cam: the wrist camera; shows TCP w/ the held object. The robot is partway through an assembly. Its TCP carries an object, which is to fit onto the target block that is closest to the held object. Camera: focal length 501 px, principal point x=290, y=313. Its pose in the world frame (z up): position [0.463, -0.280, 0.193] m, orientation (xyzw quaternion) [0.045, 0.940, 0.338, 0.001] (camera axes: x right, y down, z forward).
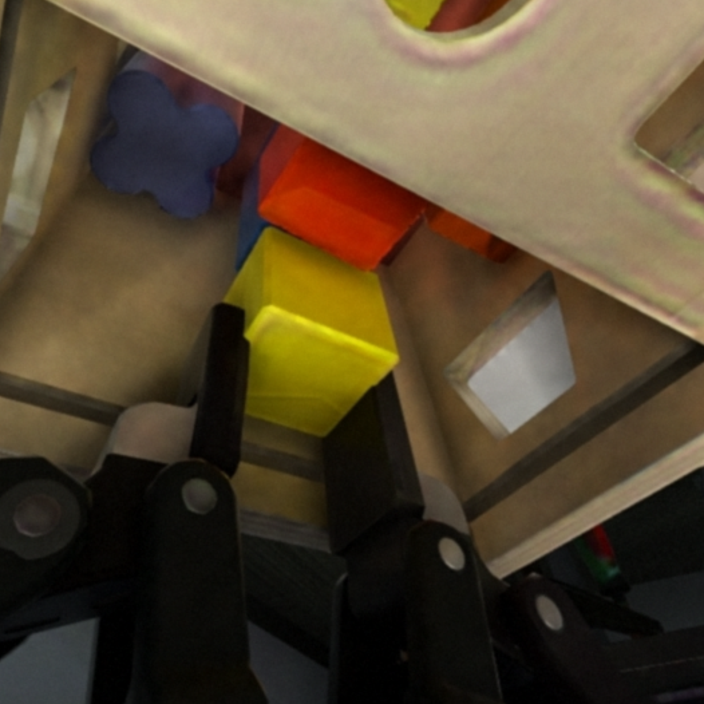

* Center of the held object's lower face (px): x=294, y=295
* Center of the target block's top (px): x=303, y=254
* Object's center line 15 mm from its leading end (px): x=296, y=338
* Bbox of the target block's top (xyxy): [232, 188, 376, 310]
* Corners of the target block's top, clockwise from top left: x=282, y=188, x=376, y=235, x=320, y=310, x=232, y=272
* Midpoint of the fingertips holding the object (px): x=288, y=357
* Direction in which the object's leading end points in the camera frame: [-0.02, -0.66, 0.75]
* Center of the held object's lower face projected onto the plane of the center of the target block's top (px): x=292, y=248
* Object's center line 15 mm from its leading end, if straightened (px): x=297, y=336
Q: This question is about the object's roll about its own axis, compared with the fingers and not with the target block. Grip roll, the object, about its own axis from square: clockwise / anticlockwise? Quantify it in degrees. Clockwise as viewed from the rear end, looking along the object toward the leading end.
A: 0°
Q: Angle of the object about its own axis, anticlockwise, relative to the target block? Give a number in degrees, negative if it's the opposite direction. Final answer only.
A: 1
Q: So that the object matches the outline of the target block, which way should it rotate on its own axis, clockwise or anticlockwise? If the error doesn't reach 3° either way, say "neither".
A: neither
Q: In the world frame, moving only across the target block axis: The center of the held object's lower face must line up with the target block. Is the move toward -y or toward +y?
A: +y
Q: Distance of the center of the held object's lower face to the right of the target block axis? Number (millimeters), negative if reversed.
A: -2.9
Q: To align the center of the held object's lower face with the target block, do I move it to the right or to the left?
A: Right
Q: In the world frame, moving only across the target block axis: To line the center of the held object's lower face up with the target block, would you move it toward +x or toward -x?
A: -x
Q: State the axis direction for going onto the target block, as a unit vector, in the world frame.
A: [0.00, 0.00, -1.00]
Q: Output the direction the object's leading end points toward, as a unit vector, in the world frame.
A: [-0.01, -0.03, -1.00]
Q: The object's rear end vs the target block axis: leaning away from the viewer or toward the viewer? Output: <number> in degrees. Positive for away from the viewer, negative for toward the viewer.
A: 2
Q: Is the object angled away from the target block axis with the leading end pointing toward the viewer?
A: Yes
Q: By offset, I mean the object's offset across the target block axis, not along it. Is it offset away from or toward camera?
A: Toward
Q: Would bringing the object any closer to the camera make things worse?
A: Yes
